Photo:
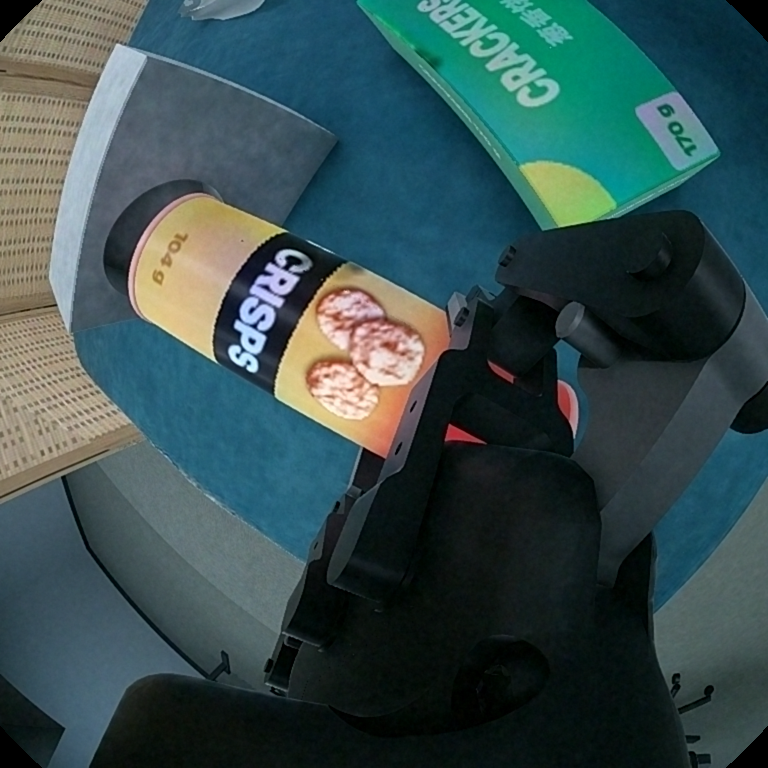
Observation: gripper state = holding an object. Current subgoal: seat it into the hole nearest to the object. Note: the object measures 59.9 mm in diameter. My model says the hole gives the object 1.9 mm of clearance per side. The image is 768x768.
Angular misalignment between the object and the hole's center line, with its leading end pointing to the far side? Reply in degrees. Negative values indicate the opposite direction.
-4
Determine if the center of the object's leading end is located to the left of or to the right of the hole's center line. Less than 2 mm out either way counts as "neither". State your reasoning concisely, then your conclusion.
Leading end at (180, 258), hole at (167, 242)
Gap along the axis ≈ 13.4 mm
Pushed straight in, it lands at (167, 242)
Its miss has a component of 0.3 px right
Scale that way ≈ 2.21 px/mm
Offset = 0.3 / 2.21 = 0.1 mm
Final answer: neither
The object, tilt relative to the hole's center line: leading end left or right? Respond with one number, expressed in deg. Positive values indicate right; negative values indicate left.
-18
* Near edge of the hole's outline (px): (135, 198)
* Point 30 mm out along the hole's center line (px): (196, 280)
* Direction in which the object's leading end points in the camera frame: [-0.88, -0.48, -0.03]
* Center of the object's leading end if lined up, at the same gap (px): (179, 258)
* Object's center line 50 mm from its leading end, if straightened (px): (240, 334)
